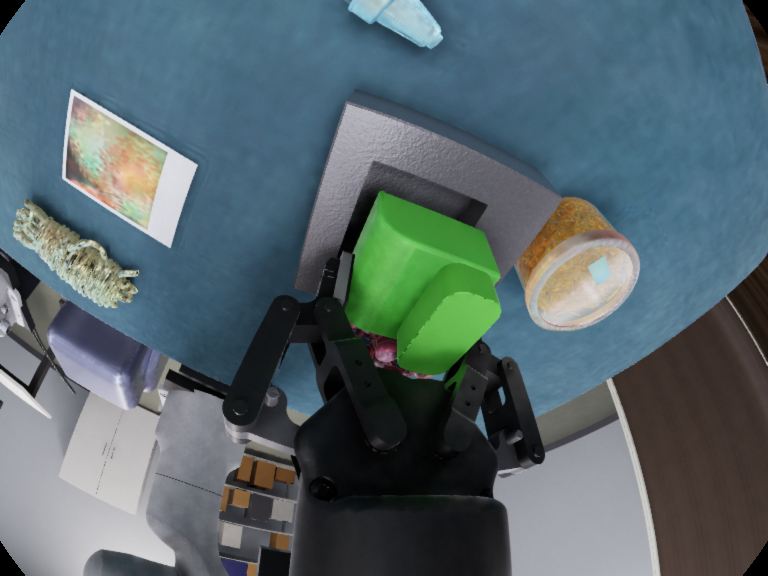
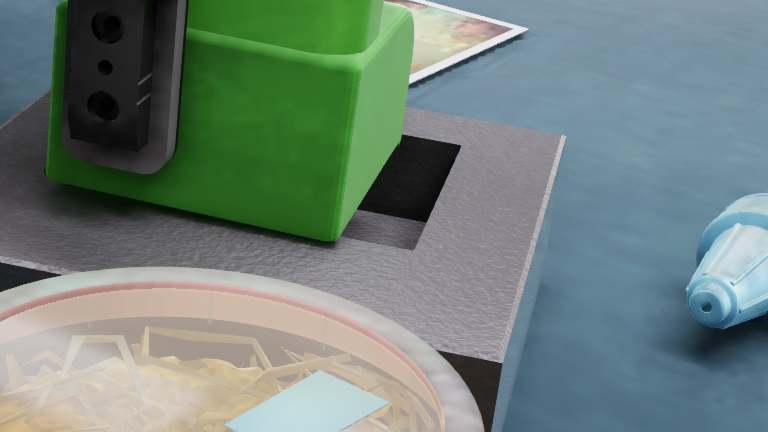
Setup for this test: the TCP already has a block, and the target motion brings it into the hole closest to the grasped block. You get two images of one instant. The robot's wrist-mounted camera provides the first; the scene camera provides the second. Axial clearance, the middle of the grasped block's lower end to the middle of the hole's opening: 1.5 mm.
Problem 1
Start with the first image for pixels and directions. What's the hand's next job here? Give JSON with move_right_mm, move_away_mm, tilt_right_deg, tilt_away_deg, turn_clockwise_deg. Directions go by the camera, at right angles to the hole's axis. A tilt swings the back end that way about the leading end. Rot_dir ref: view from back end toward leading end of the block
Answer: {"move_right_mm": -0.2, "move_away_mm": -15.2, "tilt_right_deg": 0, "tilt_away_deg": 1, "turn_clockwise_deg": -1}
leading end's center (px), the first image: x=411, y=255
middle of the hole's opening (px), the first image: x=408, y=231
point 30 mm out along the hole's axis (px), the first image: x=411, y=267
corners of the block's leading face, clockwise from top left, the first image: x=380, y=189, x=485, y=232, x=433, y=305, x=342, y=276
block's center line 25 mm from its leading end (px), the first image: x=412, y=284
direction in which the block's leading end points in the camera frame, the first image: [0.03, -0.68, 0.73]
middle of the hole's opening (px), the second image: x=299, y=167
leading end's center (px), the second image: x=233, y=161
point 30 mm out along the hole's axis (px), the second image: x=312, y=40
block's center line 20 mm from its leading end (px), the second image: x=243, y=75
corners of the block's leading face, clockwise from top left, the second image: x=42, y=178, x=149, y=92, x=400, y=145, x=335, y=244
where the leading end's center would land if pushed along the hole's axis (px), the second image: x=232, y=167
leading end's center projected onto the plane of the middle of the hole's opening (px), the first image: x=410, y=253
